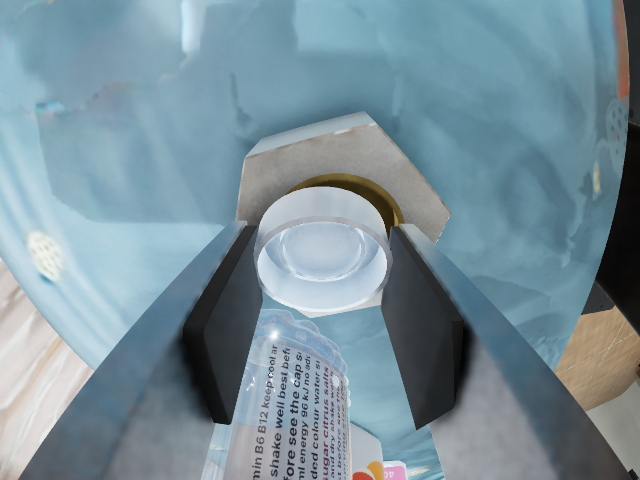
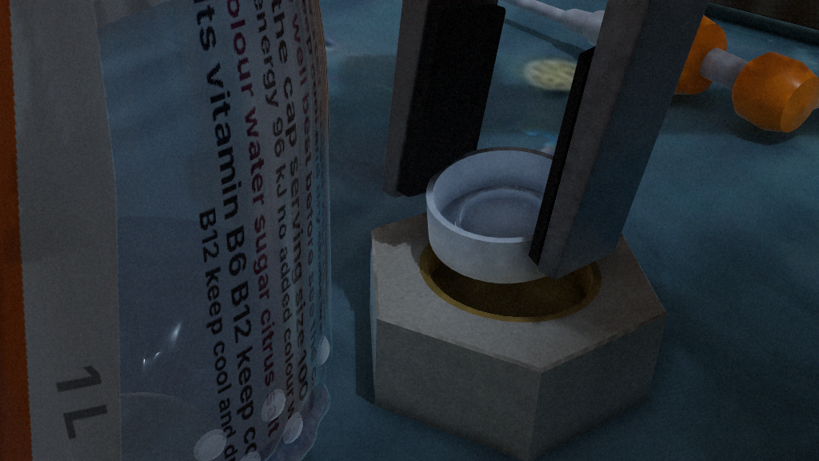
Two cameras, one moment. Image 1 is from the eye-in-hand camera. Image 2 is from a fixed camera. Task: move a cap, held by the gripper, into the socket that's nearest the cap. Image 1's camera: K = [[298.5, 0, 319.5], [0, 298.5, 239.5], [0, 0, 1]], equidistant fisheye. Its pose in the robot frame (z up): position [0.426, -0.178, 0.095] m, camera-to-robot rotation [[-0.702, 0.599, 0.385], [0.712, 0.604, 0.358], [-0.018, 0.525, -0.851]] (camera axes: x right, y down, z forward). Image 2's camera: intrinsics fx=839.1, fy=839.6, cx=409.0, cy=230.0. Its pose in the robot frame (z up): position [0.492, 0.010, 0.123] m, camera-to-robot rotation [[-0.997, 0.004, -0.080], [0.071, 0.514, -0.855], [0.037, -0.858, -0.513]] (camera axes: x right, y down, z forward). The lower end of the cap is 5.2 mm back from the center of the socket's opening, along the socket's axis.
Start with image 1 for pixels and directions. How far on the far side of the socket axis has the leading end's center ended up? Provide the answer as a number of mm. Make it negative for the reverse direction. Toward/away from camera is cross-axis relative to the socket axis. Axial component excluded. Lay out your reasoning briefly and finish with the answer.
Image 1: leading end at (321, 238), socket at (337, 239)
Image 2: leading end at (504, 234), socket at (509, 267)
Let g be the gap along the axis, d the offset away from image 1's camera, and s the offset to the right in image 1
s ≈ -4.2 mm
In image 1 it looks -0.4 mm out along the axis: 0.52 g + 0.85 d + 0.04 s = -0.4
In image 2 it looks 7.2 mm out along the axis: 0.84 g - 0.47 d - 0.27 s = 7.2
Solving: g = 5.3 mm, d = -3.5 mm
So: -3.5
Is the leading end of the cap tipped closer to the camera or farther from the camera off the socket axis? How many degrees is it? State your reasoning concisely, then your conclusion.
Leading end at (321, 238)
10 mm back along its center line: (322, 266)
If it were straight, that would be at (321, 260)
The difference has a component of 6.1 px farther from the camera
At about 3.33 px/mm, that's 6.1 / 3.33 = 1.8 mm
Its back end leans asin(1.8 / 10) = 10° that way, so its leading end points closer to the camera
So: 10° closer
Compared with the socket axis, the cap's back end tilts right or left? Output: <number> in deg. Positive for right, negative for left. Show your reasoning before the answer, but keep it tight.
Leading end at (321, 238)
10 mm back along its center line: (322, 266)
If it were straight, that would be at (321, 260)
The difference has a component of 0.6 px right
At about 4.12 px/mm, that's 0.6 / 4.12 = 0.1 mm
Its back end leans asin(0.1 / 10) = 1° that way, so its leading end points left
So: 1
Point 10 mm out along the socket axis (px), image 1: (338, 259)
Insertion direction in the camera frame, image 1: [0.02, -0.53, 0.85]
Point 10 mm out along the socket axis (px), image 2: (514, 228)
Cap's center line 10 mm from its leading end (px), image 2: (505, 198)
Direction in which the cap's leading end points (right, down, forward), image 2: [0.07, 0.77, 0.63]
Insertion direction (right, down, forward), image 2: [-0.04, 0.86, 0.51]
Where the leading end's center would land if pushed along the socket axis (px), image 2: (502, 254)
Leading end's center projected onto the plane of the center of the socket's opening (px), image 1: (322, 229)
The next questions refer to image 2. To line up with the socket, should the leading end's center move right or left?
Right
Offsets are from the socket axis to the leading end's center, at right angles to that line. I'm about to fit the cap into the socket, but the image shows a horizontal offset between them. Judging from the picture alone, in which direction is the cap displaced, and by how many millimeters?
Left, 1.9 mm.
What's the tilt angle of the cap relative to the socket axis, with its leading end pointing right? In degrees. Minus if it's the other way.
5
